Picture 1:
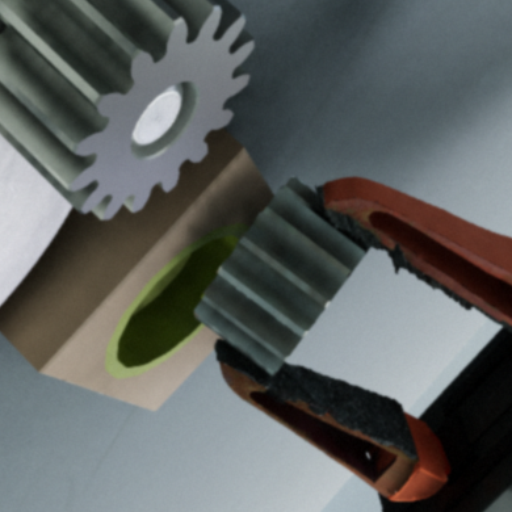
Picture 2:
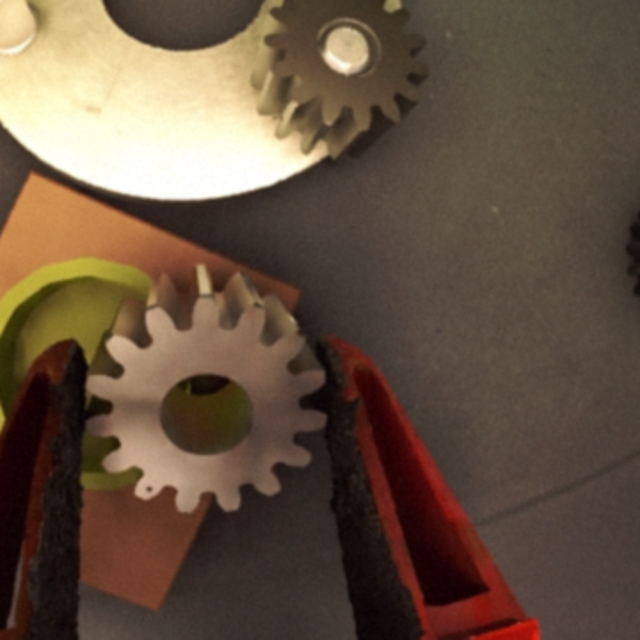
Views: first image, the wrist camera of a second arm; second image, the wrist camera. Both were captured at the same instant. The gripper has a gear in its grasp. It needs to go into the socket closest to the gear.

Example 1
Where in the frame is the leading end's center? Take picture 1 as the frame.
[243, 247]

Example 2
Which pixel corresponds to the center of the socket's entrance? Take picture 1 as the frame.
[181, 303]

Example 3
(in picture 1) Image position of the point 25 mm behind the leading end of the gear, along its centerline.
[323, 308]

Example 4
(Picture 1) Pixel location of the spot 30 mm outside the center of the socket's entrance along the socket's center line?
[259, 381]

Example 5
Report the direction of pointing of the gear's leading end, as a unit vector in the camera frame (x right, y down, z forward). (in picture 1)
[-0.80, -0.60, -0.03]

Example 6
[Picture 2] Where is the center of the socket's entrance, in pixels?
[88, 376]

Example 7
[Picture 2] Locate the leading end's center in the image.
[201, 362]

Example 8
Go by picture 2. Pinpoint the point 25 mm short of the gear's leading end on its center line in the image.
[206, 415]

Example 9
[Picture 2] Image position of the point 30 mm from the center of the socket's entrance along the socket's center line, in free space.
[57, 396]

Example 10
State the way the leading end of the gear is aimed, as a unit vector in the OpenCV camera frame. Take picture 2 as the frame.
[-0.09, -0.10, 0.99]

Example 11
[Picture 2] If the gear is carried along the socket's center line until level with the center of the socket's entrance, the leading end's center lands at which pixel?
[200, 359]

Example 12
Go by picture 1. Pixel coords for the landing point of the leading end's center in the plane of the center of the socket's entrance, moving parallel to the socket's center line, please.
[224, 229]

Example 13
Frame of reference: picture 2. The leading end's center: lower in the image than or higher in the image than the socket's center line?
higher

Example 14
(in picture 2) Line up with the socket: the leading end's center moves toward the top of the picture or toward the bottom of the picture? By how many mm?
down, 4.4 mm

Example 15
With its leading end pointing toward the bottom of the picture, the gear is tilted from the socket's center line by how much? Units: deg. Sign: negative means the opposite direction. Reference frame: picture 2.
-16

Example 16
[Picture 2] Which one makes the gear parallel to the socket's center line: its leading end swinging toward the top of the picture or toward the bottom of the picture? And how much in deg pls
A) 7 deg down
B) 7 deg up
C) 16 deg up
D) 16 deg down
D
